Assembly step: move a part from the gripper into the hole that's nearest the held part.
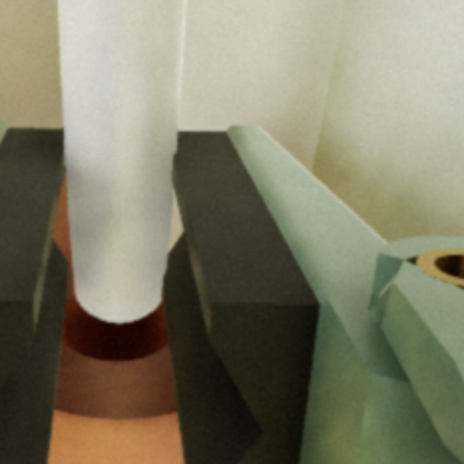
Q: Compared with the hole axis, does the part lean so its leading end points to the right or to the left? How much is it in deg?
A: 1° right
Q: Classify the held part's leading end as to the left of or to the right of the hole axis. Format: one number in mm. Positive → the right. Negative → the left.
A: 0.2
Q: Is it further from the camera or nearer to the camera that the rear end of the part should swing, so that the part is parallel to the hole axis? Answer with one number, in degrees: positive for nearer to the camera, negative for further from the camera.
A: -11
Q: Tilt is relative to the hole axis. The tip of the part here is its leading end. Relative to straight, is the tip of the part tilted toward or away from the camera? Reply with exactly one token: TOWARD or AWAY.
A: AWAY
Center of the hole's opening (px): (117, 321)
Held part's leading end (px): (119, 295)
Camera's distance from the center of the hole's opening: 11.3 cm
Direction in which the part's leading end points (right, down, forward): [0.00, 0.71, 0.70]
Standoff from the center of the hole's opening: 4.5 mm
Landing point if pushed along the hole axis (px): (119, 322)
